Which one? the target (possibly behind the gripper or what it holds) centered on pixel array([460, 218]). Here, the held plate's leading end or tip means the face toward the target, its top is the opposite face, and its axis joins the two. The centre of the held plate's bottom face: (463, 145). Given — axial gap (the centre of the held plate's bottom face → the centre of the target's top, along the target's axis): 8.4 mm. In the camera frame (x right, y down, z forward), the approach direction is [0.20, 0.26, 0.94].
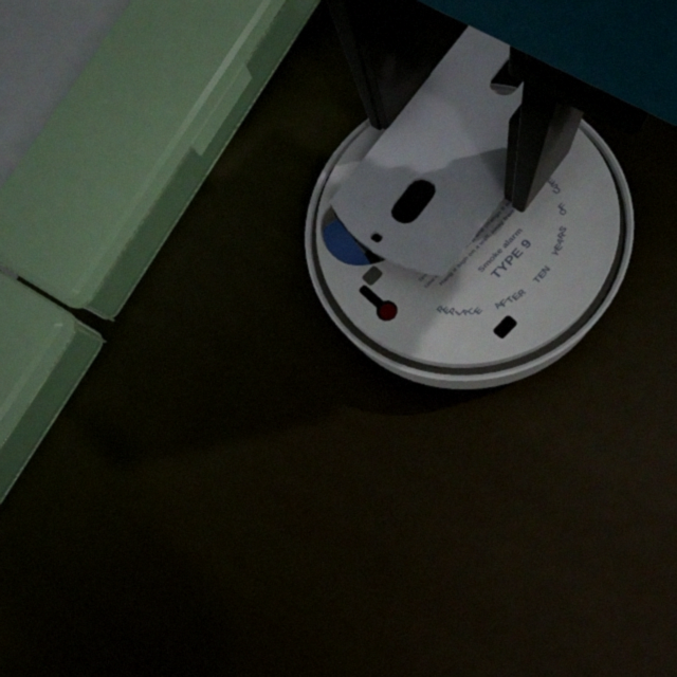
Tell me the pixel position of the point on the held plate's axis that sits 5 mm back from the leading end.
(462, 136)
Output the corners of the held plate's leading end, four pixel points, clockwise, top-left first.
(531, 57), (542, 63), (392, 236), (382, 229)
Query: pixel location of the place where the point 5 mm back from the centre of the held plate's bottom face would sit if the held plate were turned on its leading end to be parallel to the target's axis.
(462, 136)
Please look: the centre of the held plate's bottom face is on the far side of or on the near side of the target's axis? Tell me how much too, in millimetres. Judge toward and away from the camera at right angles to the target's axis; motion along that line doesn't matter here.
far side, 20 mm
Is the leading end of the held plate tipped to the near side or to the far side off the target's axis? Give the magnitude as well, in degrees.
0°
